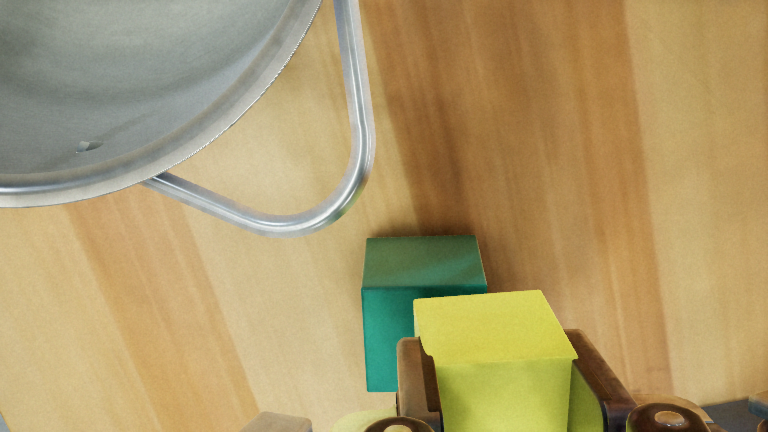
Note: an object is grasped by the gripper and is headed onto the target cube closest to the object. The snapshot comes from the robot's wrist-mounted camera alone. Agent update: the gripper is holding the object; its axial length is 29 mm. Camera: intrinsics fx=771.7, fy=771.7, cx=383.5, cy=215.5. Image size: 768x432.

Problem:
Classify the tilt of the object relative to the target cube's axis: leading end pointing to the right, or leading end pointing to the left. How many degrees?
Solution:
5° left

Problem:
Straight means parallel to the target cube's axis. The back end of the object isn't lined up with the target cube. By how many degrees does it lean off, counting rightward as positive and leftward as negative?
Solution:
+5°

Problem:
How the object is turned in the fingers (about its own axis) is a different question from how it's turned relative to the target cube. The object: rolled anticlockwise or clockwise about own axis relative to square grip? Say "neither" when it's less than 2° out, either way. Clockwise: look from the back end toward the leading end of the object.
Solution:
neither

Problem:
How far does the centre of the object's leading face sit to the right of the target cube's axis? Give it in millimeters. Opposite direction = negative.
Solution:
12.0

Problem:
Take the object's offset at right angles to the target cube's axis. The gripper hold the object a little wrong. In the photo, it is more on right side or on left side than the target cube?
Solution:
Right side

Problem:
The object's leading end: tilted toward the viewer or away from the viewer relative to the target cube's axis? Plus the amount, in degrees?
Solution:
1° away

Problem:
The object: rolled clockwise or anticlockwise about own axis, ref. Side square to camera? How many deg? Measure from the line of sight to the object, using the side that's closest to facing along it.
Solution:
16° clockwise
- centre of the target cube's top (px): (425,341)
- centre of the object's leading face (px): (477,349)
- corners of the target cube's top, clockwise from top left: (359,287), (488,284), (486,391), (366,394)
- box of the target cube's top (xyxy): [359, 284, 488, 394]
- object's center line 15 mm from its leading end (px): (490,385)
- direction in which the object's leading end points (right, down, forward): [-0.06, -0.35, 0.93]
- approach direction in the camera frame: [0.02, -0.38, 0.92]
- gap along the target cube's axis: 5.0 mm
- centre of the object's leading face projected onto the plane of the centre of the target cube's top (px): (475,337)
